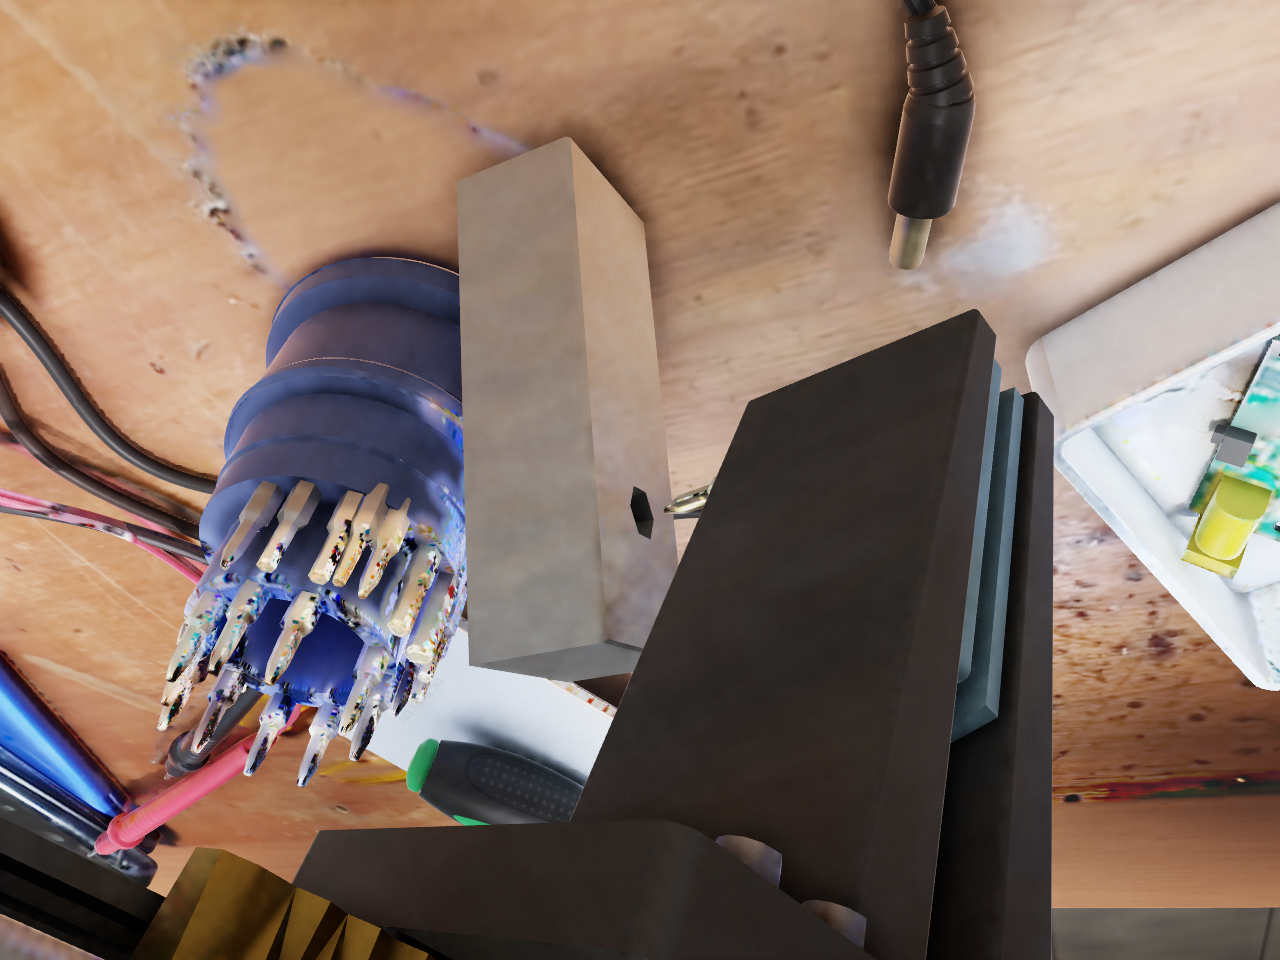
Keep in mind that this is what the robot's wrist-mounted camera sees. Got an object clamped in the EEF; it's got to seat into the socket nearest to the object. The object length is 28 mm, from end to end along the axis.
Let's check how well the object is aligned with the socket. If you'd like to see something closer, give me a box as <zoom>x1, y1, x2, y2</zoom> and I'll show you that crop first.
<zoom>600, 460, 750, 610</zoom>
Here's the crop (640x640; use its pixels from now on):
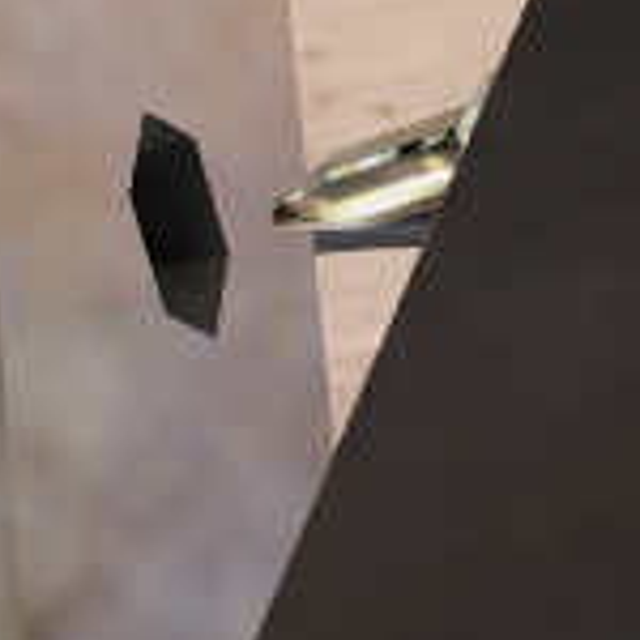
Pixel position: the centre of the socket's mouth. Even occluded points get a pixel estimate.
(180, 225)
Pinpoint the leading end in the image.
(277, 216)
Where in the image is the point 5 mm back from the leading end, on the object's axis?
(390, 175)
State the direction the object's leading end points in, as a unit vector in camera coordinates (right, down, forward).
[-0.69, 0.28, 0.66]
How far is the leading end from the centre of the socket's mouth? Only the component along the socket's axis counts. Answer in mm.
3 mm
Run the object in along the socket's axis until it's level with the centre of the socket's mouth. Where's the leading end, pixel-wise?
(194, 235)
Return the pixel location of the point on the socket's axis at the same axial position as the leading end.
(263, 206)
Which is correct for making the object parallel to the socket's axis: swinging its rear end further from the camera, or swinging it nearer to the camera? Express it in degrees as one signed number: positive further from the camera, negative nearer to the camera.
+19.6
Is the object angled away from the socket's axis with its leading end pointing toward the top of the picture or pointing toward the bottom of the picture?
down
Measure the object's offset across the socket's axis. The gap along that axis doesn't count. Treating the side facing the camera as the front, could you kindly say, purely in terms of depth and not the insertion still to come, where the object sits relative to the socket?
Behind it
